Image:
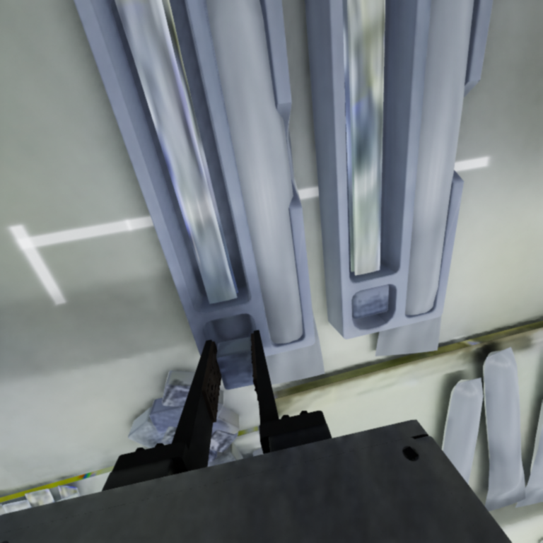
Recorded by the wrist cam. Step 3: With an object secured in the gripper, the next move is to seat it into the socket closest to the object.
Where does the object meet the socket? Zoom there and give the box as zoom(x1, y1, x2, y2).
zoom(190, 270, 310, 390)
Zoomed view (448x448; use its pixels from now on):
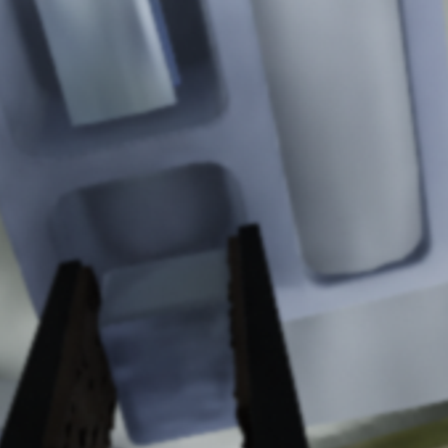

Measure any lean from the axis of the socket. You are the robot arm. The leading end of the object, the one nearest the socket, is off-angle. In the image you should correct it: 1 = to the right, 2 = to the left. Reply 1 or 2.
2

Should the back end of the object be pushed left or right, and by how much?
Right, 3°

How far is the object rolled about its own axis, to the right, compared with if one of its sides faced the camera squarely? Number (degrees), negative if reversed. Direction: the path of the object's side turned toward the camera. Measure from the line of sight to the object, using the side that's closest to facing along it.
-12

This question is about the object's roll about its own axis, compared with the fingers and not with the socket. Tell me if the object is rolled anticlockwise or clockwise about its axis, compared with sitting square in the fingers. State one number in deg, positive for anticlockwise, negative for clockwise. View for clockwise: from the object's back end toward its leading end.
-1

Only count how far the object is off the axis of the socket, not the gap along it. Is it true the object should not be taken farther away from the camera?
Yes
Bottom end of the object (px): [184, 315]
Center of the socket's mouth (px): [156, 250]
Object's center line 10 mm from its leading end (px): [184, 350]
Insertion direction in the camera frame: [-0.16, -0.38, 0.91]
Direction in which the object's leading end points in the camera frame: [-0.11, -0.38, 0.92]
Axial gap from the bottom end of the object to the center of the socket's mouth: 2.7 mm
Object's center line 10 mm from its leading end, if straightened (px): [186, 350]
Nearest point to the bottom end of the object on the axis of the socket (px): [156, 258]
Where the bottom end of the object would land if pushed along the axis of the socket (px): [184, 306]
